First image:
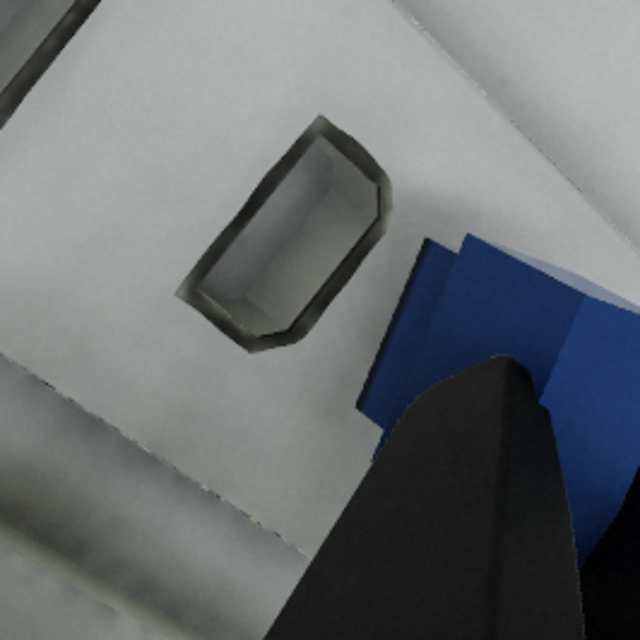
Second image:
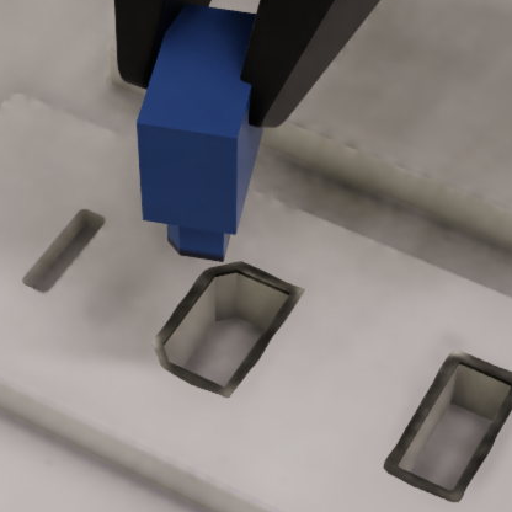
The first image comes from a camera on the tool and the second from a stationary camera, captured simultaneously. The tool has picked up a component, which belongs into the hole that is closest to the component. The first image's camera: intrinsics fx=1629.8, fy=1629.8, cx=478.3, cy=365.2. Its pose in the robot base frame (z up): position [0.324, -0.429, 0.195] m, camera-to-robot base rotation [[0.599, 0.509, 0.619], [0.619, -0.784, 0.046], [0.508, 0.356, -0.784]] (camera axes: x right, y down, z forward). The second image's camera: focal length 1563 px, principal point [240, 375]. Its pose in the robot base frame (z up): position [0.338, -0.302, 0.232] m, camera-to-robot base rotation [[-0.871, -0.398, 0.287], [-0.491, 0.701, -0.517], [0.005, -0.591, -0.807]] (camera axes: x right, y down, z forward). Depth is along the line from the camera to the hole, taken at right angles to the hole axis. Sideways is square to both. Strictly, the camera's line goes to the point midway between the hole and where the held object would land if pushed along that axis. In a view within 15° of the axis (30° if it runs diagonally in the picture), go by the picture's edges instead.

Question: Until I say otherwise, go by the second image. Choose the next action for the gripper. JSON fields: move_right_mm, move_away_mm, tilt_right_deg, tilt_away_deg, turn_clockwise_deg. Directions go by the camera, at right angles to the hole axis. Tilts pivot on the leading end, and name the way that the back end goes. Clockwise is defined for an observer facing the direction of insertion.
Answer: {"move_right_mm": 2.1, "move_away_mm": -1.1, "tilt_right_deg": 0, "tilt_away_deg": 2, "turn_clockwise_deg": 18}

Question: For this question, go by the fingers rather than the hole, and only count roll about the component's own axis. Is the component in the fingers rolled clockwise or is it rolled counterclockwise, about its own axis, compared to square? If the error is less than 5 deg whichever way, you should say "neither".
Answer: Counterclockwise

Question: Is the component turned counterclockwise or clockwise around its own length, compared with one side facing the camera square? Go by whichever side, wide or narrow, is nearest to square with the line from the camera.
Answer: Clockwise
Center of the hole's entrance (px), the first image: [297, 244]
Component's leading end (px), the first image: [424, 334]
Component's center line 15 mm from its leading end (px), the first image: [512, 391]
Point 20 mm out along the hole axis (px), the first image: [390, 309]
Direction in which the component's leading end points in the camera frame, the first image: [-0.51, -0.33, 0.79]
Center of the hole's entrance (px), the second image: [223, 323]
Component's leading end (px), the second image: [206, 210]
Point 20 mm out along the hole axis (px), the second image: [223, 231]
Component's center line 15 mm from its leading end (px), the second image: [206, 132]
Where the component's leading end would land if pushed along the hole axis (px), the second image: [208, 317]
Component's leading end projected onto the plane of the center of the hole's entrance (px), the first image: [314, 255]

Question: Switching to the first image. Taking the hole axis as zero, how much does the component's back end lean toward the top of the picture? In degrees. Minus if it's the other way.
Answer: 1.3

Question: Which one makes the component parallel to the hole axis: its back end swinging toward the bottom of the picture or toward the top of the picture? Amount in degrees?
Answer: 1.3 deg down
